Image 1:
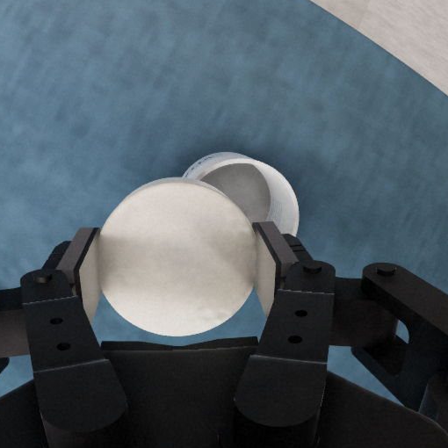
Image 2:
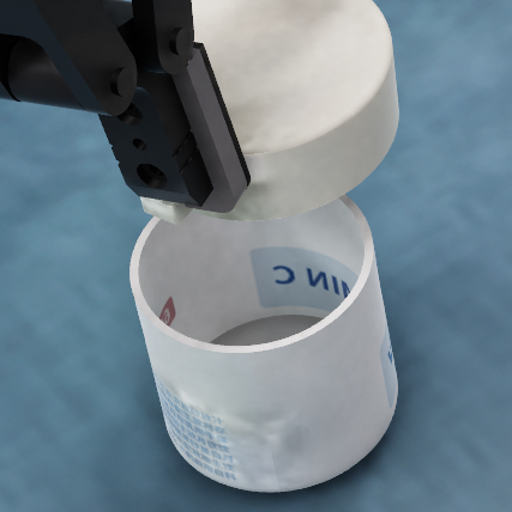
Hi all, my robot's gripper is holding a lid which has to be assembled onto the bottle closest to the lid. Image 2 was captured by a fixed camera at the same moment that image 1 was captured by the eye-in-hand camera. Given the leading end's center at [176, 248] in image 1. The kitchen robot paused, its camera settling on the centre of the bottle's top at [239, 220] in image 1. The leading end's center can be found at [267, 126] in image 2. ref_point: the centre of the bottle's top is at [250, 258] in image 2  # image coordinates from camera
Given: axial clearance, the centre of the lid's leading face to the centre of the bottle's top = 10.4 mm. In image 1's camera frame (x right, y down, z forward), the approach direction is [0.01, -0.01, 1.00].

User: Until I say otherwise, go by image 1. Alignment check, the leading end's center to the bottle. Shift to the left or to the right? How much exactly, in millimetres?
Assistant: 24.9 mm right

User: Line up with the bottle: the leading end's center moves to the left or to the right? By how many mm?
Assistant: 24.9 mm right

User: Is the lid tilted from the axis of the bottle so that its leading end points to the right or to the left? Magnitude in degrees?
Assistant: 1° right

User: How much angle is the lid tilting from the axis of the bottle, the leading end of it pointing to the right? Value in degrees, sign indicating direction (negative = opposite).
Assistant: 1

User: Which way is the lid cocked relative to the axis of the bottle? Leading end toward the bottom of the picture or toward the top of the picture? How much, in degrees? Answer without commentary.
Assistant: 1° up

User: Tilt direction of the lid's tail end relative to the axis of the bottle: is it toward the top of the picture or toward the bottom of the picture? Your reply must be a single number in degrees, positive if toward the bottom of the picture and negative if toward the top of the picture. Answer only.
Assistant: 1

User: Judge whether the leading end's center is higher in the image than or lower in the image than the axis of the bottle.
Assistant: Lower
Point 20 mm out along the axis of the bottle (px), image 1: [249, 231]
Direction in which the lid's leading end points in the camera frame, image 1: [0.03, -0.03, 1.00]
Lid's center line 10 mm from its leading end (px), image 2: [259, 90]
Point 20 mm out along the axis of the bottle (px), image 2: [236, 189]
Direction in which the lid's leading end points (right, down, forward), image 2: [0.14, 0.66, 0.74]
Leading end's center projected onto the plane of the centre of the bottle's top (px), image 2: [274, 162]
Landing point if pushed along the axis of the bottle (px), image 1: [176, 241]
